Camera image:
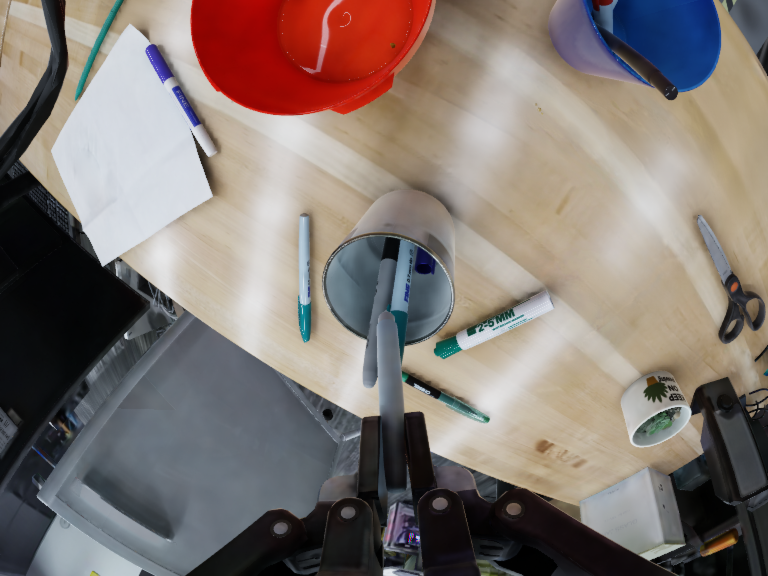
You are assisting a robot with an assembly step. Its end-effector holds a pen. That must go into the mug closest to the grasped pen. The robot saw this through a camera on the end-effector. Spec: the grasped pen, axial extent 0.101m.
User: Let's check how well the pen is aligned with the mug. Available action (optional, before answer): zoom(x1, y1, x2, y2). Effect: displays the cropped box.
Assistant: zoom(260, 180, 480, 400)
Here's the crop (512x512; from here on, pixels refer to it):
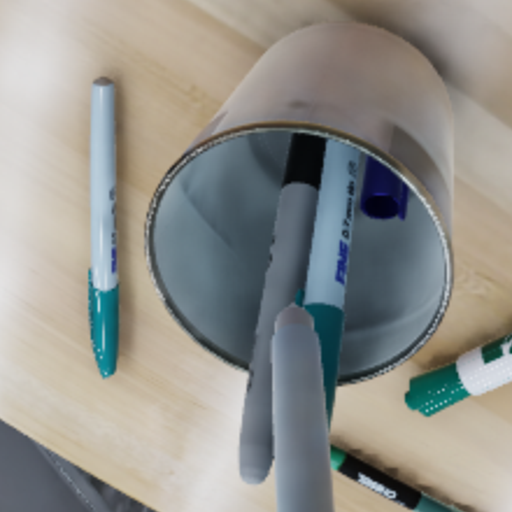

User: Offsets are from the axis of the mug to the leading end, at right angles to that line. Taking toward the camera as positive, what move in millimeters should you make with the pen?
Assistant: 5 mm

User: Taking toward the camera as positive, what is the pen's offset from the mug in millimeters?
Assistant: -5 mm

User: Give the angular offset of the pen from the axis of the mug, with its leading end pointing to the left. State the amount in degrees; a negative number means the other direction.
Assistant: 12

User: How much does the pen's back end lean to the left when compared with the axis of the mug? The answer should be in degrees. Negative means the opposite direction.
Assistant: -12

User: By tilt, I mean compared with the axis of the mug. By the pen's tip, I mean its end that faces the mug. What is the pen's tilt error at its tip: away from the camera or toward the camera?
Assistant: The tip is off by 5° away from the camera.

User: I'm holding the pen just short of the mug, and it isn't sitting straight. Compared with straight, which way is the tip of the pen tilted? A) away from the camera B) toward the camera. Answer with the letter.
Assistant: A
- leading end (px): (293, 303)
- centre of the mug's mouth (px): (293, 271)
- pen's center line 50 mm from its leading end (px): (303, 462)
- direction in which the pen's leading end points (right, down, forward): [-0.03, -0.52, 0.85]
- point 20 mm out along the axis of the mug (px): (275, 323)
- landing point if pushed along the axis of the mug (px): (297, 289)
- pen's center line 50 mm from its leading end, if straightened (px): (240, 462)
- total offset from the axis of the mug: 5 mm
